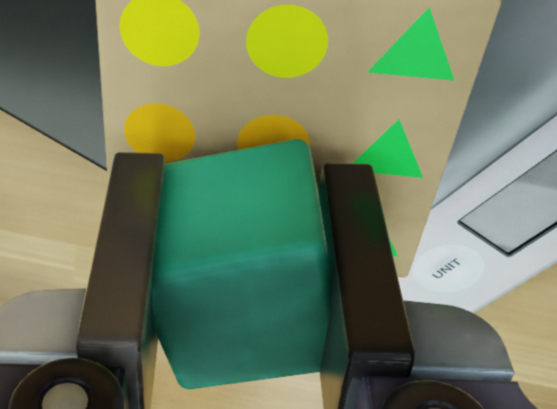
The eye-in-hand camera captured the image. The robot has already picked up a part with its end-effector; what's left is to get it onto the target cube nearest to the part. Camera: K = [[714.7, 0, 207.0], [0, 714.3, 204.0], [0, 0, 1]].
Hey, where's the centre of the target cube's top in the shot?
(273, 145)

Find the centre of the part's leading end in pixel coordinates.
(241, 209)

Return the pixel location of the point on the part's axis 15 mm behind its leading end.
(243, 274)

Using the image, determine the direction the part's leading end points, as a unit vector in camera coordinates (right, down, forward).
[0.02, -0.64, 0.77]

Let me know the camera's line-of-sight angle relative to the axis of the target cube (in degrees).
37

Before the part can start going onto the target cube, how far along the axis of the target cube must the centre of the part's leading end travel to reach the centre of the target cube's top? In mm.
5 mm

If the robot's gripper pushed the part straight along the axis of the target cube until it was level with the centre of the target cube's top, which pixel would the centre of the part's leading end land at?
(243, 189)

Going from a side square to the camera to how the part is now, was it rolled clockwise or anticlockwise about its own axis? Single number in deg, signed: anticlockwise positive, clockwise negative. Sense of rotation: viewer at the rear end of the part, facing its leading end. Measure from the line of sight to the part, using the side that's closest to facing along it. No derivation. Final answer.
11

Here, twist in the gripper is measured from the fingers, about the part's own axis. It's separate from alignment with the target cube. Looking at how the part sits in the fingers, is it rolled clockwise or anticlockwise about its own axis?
anticlockwise

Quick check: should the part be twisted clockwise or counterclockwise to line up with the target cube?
clockwise

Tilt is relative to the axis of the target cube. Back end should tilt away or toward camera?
away

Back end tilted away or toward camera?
toward

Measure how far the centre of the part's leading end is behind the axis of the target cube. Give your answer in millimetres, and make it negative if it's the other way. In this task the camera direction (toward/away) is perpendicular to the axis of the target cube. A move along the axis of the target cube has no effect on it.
10

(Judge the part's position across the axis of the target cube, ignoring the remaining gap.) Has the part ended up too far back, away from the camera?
Yes

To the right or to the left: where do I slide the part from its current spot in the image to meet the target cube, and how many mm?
To the right, 4 mm
